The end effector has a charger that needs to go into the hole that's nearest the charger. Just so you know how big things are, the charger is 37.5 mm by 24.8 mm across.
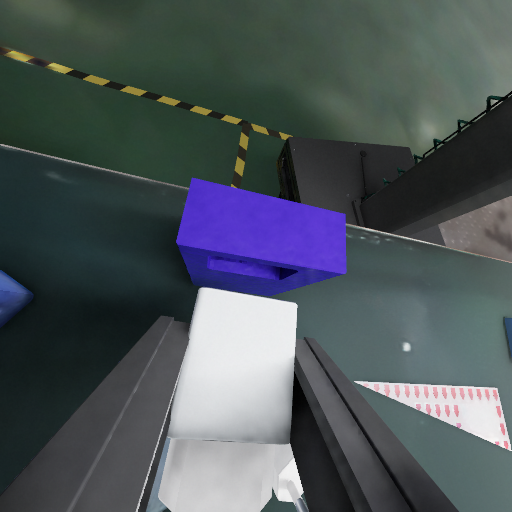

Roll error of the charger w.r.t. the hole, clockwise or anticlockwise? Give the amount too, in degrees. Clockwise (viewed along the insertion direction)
1° anticlockwise

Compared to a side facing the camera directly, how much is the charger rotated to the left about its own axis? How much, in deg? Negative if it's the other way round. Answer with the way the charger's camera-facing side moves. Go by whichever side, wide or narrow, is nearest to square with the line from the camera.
-9

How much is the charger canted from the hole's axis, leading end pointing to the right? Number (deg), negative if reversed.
1

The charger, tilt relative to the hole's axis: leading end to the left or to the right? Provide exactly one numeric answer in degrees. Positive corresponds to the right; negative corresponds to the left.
1

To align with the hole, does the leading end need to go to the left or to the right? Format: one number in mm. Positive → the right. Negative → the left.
0.2

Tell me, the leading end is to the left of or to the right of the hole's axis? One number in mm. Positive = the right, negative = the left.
-0.2

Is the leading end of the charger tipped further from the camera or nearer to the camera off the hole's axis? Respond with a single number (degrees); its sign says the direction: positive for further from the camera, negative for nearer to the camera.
5

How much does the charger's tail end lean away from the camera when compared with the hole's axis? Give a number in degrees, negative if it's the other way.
-5

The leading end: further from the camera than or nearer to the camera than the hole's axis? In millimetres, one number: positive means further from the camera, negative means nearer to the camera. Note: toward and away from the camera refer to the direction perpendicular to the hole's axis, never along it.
-4.5

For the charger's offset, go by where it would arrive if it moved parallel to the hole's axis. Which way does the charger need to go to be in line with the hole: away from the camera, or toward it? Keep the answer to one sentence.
It needs to go away from the camera.

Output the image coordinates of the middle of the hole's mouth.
(249, 269)

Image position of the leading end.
(245, 299)

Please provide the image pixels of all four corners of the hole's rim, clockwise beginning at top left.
(207, 254), (300, 270), (280, 280), (207, 268)

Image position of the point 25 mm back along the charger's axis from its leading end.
(235, 367)

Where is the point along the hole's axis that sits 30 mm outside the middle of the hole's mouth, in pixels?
(240, 340)

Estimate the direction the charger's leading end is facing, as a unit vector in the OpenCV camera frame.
[0.13, -0.92, 0.38]

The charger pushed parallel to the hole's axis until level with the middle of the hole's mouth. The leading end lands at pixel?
(249, 267)
